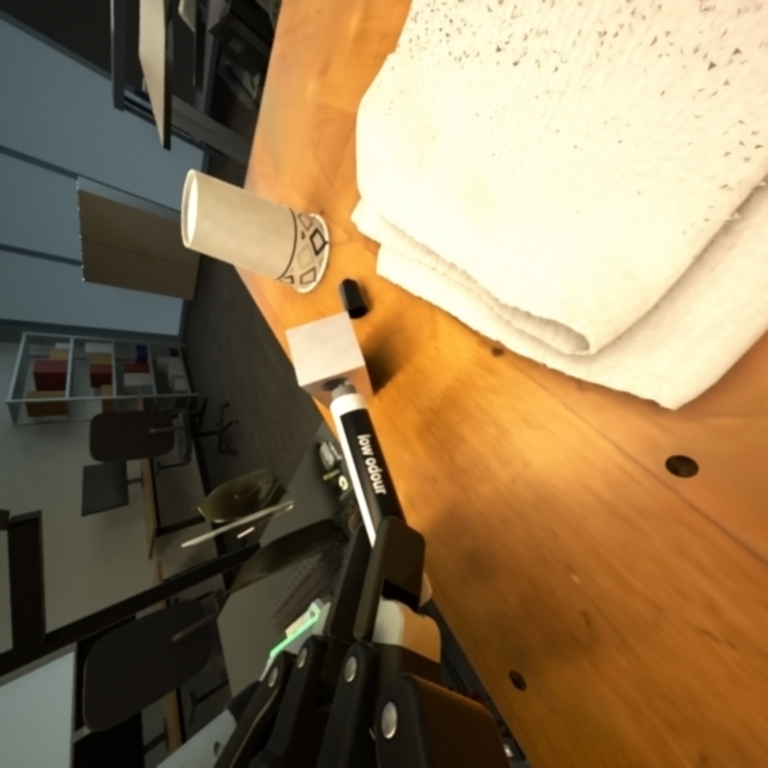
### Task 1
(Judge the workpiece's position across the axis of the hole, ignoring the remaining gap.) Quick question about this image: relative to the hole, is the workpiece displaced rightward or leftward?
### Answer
It's displaced rightward.

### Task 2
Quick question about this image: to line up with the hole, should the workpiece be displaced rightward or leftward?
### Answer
It should be displaced leftward.

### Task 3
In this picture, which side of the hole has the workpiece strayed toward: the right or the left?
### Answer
It has strayed toward the right.

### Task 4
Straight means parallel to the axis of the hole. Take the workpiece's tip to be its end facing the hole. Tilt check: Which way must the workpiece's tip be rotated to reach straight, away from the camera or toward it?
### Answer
The tip must be rotated 6° toward the camera.

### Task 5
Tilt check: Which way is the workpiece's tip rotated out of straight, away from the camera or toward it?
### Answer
The tip is rotated 6° away from the camera.

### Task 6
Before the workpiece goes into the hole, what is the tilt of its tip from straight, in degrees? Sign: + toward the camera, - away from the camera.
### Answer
-6°

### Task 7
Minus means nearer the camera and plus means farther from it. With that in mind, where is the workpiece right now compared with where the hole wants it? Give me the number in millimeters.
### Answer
-6 mm
